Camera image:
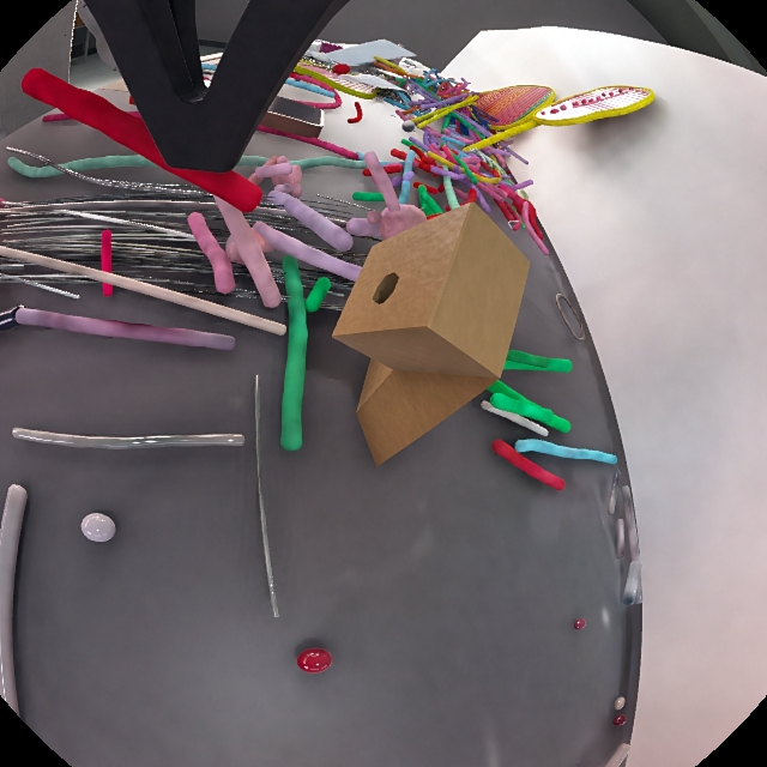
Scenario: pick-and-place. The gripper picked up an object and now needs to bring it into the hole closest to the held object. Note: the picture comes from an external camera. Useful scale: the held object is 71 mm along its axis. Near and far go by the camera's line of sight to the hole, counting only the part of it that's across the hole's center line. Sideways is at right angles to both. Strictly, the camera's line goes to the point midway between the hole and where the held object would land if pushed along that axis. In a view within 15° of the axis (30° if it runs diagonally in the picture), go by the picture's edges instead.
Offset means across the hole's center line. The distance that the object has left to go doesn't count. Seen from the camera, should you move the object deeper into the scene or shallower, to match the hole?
Shallower
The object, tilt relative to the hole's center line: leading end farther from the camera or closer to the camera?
Farther
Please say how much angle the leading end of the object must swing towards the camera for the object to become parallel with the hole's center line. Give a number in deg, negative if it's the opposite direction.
3
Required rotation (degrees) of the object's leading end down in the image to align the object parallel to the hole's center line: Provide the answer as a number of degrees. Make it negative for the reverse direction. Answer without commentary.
-3
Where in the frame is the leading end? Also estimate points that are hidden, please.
[259, 204]
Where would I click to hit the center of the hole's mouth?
[385, 288]
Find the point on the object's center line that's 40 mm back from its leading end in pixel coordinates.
[112, 118]
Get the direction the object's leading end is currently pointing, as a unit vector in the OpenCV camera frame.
[0.71, 0.40, 0.58]
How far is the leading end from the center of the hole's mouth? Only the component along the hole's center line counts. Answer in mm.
34.5 mm
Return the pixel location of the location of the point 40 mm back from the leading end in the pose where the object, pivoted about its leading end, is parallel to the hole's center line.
[109, 129]
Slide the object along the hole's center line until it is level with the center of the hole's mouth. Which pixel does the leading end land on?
[385, 282]
